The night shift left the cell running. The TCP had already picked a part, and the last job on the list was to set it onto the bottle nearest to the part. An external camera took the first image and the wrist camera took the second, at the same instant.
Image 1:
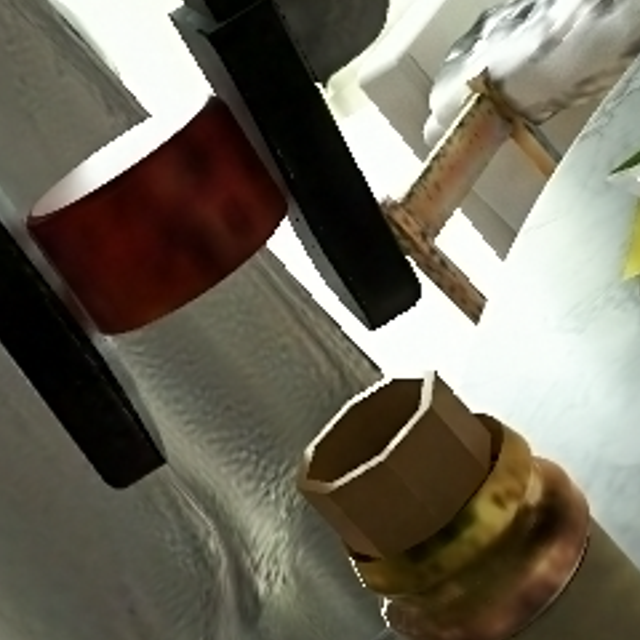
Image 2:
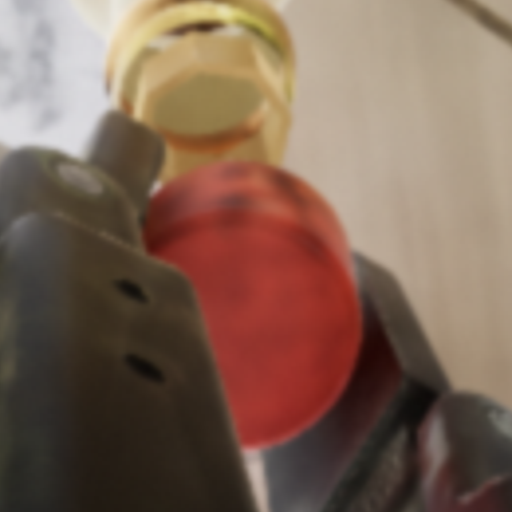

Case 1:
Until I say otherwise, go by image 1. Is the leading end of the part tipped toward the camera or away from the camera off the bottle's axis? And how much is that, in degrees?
Away, 3°

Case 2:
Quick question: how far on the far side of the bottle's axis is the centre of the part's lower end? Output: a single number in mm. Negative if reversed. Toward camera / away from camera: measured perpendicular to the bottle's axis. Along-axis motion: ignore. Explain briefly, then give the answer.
Image 1: leading end at (191, 265), bottle at (364, 428)
Image 2: leading end at (235, 272), bottle at (213, 133)
Let g be the gap along the axis, d the offset away from image 1's camera, and s the offset to the right in image 1
s ≈ -2.1 mm
In image 1 it looks 24.8 mm out along the axis: 0.93 g + 0.36 d = 24.8
In image 2 it looks -0.2 mm across the axis (right is positive): -0.61 d - 0.79 s = -0.2
Solving: g = 25.5 mm, d = 3.0 mm
So: +3.0

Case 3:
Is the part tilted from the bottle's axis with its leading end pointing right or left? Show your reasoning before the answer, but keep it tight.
Leading end at (191, 265)
10 mm back along its center line: (138, 187)
If it were straight, that would be at (127, 194)
The difference has a component of 12.7 px right
At about 9.71 px/mm, that's 12.7 / 9.71 = 1.3 mm
Its back end leans asin(1.3 / 10) = 7° that way, so its leading end points left
So: Left
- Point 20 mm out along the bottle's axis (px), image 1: (244, 294)
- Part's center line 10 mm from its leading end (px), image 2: (235, 319)
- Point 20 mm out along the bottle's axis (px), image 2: (227, 215)
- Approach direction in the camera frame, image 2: [-0.13, -0.31, 0.94]
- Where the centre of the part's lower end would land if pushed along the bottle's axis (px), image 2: (216, 161)
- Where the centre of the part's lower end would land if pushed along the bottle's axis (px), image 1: (343, 434)
